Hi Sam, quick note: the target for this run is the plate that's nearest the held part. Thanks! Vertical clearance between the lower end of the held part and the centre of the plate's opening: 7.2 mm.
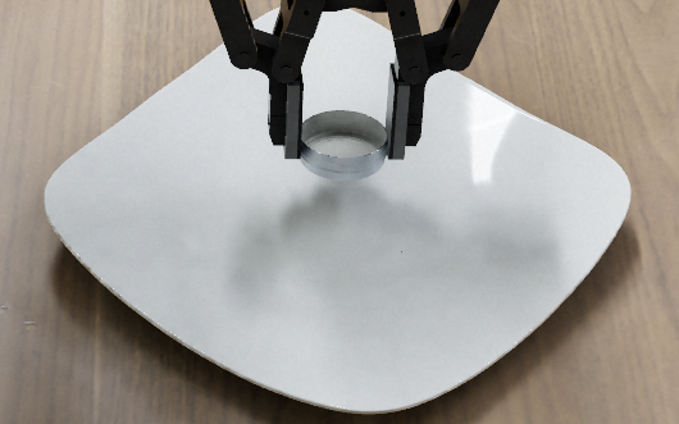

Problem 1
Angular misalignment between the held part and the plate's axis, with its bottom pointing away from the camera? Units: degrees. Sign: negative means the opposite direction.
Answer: -10.0
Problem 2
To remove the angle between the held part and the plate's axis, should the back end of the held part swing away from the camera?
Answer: No
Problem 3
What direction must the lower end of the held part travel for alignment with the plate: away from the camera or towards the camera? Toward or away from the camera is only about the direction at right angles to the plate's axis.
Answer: Towards
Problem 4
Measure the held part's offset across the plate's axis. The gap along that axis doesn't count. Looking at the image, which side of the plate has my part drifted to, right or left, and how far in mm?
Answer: Left, 1 mm
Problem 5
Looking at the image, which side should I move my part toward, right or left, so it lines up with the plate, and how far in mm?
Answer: Right, 1 mm
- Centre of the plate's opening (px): x=341, y=204
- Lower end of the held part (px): x=341, y=158
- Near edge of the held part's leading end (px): x=339, y=182
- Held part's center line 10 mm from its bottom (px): x=343, y=139
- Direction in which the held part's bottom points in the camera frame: [-0.04, 0.81, 0.59]
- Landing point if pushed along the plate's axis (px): x=340, y=170
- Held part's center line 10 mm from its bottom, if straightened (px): x=343, y=141
